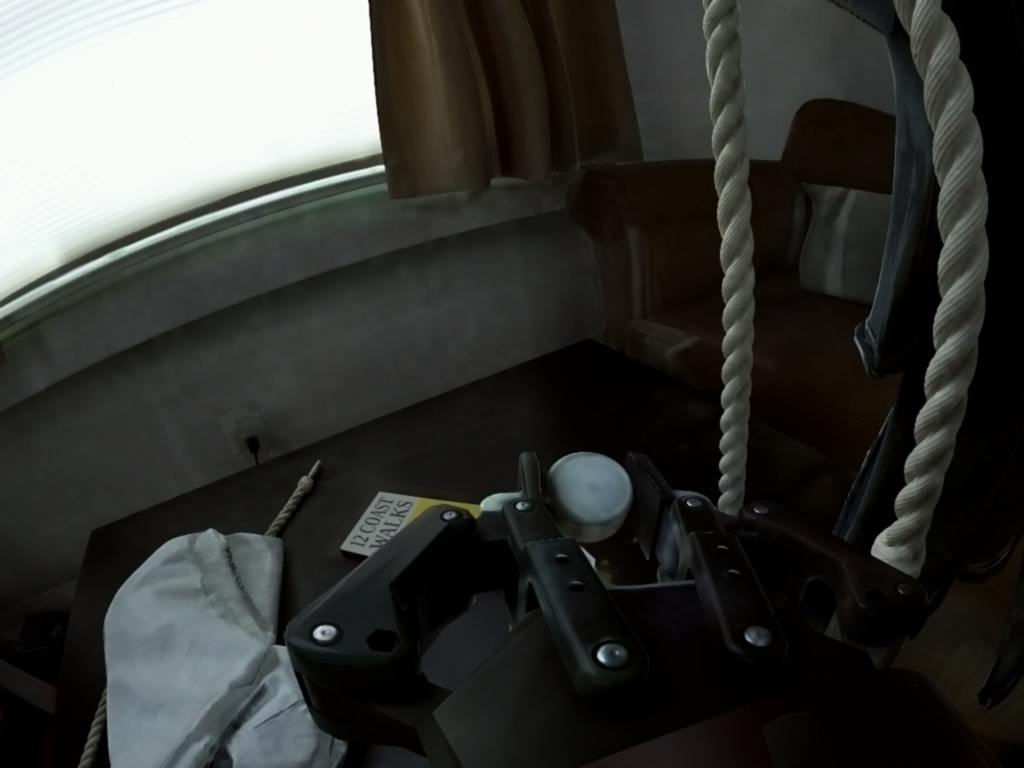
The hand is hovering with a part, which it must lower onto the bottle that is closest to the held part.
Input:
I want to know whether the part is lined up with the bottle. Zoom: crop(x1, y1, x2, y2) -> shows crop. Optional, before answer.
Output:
crop(510, 460, 690, 640)
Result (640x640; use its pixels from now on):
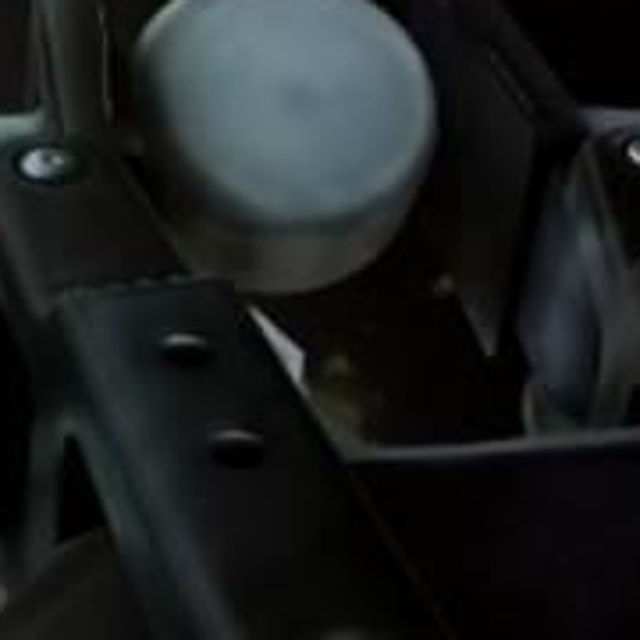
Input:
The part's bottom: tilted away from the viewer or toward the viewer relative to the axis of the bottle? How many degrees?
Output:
away, 16 degrees
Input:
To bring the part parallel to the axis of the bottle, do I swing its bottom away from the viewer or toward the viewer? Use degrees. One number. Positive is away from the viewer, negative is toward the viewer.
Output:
-16
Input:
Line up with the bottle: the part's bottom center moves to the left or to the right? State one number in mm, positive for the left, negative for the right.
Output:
8.6
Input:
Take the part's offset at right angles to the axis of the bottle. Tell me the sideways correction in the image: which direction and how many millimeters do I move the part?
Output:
Left, 8.6 mm
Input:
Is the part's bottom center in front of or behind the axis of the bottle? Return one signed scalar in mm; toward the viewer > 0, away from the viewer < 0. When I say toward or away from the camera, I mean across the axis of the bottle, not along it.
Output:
1.6
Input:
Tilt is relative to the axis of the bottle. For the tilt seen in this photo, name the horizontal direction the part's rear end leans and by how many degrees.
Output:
Right, 10°
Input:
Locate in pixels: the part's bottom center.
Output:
[264, 159]
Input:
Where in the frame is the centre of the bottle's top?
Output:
[197, 379]
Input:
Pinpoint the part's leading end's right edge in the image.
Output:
[412, 157]
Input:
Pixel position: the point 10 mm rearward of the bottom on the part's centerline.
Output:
[280, 103]
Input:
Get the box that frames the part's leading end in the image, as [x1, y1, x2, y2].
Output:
[112, 35, 413, 295]
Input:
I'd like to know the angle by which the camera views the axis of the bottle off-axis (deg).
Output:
39 degrees
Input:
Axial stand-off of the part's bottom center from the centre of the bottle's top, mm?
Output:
34.8 mm
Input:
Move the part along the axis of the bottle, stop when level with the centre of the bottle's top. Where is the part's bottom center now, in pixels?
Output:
[276, 383]
